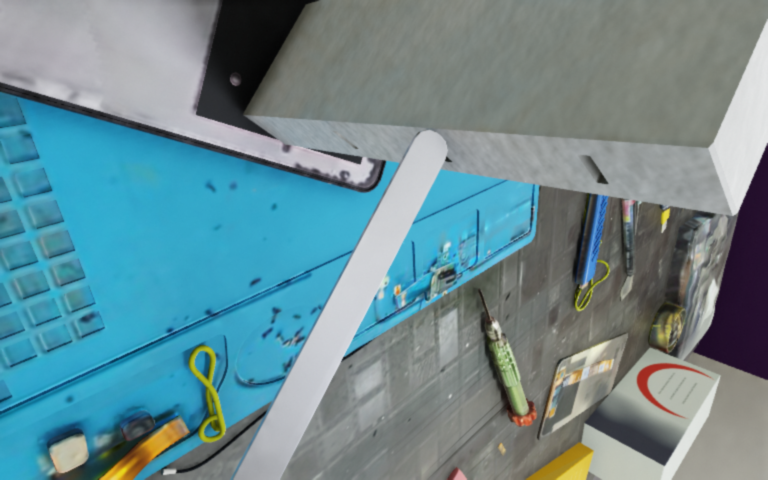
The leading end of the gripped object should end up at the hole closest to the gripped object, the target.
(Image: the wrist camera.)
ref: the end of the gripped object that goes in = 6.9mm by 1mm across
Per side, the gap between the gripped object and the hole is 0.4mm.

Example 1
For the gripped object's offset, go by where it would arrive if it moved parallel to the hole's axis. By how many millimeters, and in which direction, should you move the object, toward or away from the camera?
9.1 mm away from the camera
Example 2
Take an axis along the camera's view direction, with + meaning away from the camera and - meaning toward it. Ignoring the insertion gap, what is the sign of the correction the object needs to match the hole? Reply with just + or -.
+
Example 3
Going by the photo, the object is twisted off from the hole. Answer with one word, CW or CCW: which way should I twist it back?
CW
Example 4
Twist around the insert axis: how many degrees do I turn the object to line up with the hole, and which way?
17°, clockwise
